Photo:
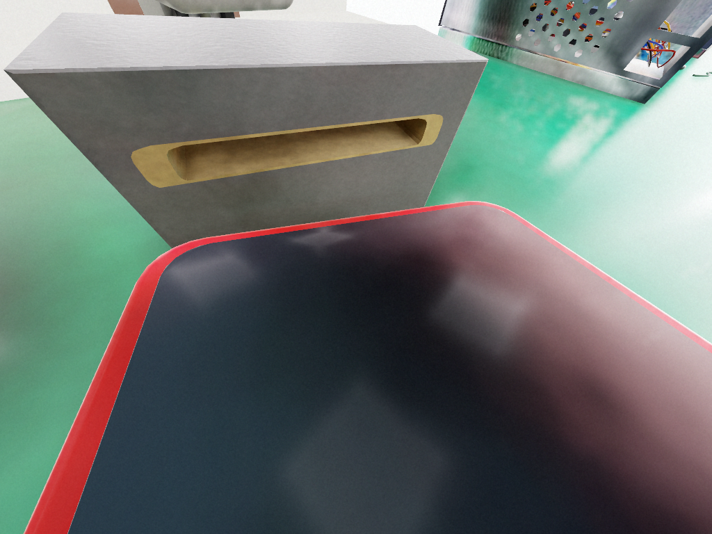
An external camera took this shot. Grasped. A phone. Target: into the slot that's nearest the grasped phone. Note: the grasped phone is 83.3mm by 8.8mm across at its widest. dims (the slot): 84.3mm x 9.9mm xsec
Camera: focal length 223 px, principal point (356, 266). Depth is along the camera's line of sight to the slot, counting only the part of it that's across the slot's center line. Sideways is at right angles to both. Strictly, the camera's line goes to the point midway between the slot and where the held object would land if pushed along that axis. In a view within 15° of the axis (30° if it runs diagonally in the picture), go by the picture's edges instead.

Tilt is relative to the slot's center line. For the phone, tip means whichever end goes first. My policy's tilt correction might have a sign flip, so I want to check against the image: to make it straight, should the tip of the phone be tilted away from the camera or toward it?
The tip should be tilted toward the camera.
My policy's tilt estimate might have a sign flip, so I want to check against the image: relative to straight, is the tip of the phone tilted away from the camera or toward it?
The tip is tilted away from the camera.
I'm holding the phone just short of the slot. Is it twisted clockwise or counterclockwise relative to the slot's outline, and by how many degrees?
Clockwise, 2 degrees.
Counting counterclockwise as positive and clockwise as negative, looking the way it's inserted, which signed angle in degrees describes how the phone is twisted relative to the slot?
-2°
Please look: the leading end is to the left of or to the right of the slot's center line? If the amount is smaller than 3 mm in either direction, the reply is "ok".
Left
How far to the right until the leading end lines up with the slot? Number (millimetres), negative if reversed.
3.7
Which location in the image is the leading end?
(354, 227)
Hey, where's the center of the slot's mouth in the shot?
(319, 145)
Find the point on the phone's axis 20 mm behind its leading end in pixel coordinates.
(387, 286)
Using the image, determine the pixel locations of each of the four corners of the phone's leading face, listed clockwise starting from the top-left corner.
(178, 237), (478, 196), (466, 221), (196, 266)
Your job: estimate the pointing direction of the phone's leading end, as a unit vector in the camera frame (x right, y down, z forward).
[-0.32, -0.68, 0.66]
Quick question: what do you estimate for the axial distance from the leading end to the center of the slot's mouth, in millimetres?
36.2 mm
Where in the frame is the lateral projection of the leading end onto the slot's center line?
(367, 219)
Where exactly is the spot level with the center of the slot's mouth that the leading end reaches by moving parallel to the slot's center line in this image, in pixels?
(310, 151)
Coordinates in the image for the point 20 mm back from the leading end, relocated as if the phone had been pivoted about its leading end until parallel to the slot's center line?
(393, 293)
